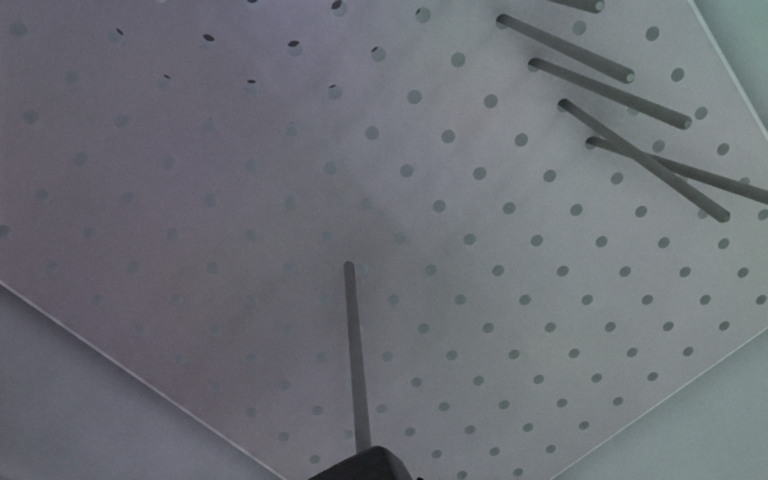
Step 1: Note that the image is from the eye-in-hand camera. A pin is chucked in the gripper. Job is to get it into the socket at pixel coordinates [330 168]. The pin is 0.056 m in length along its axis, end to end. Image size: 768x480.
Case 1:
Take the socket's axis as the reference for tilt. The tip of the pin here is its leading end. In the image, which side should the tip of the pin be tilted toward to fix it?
Left

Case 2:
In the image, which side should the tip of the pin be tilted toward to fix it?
Left

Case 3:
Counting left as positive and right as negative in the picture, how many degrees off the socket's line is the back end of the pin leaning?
5°

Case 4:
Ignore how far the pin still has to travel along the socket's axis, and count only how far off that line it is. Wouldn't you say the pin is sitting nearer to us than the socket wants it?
No

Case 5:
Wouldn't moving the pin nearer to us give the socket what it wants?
Yes

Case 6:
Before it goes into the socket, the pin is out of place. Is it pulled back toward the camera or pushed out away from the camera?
Pushed out
